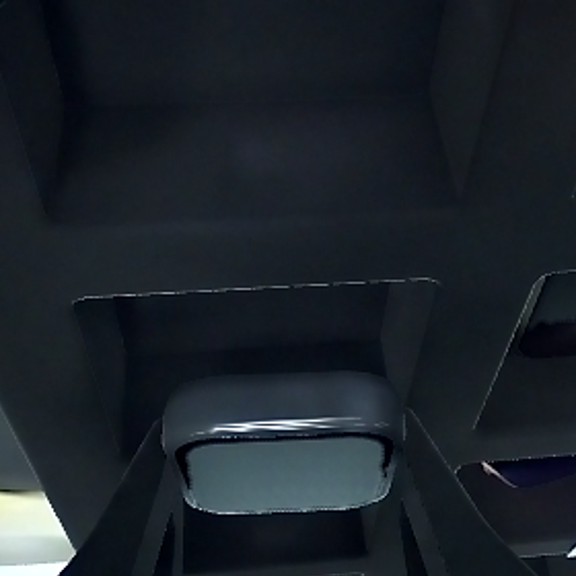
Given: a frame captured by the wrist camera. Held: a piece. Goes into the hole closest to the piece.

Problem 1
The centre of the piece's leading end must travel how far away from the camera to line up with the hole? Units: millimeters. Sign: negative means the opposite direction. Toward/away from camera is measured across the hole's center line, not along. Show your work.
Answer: Leading end at (284, 414), hole at (260, 383)
Gap along the axis ≈ 12.4 mm
Pushed straight in, it lands at (279, 352)
Its miss has a component of 29.2 px towards the camera
Scale that way ≈ 2.83 px/mm
Offset = 29.2 / 2.83 = 10.3 mm
Answer: 10.3
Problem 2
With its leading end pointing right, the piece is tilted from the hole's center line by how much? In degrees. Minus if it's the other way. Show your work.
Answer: Leading end at (284, 414)
10 mm back along its center line: (286, 471)
If it were straight, that would be at (289, 468)
The difference has a component of 3.3 px left
At about 6.11 px/mm, that's 3.3 / 6.11 = 0.5 mm
Its tail end leans asin(0.5 / 10) = 3° that way, so its leading end points right
Answer: 3
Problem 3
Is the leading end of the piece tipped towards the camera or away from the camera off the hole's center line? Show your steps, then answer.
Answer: Leading end at (284, 414)
10 mm back along its center line: (286, 471)
If it were straight, that would be at (289, 468)
The difference has a component of 2.9 px away from the camera
At about 2.57 px/mm, that's 2.9 / 2.57 = 1.1 mm
Its tail end leans asin(1.1 / 10) = 6° that way, so its leading end points towards the camera
Answer: Towards
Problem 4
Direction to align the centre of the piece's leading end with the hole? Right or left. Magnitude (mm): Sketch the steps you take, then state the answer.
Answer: Leading end at (284, 414), hole at (260, 383)
Gap along the axis ≈ 12.4 mm
Pushed straight in, it lands at (279, 352)
Its miss has a component of 21.1 px right
Scale that way ≈ 5.44 px/mm
Offset = 21.1 / 5.44 = 3.9 mm
Answer: Left, 3.9 mm
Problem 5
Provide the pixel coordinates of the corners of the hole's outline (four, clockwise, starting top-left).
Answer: (64, 300), (444, 280), (399, 442), (118, 463)
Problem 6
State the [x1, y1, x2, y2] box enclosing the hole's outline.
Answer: [64, 280, 444, 463]
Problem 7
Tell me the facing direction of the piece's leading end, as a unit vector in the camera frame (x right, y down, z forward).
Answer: [-0.05, -0.86, 0.50]
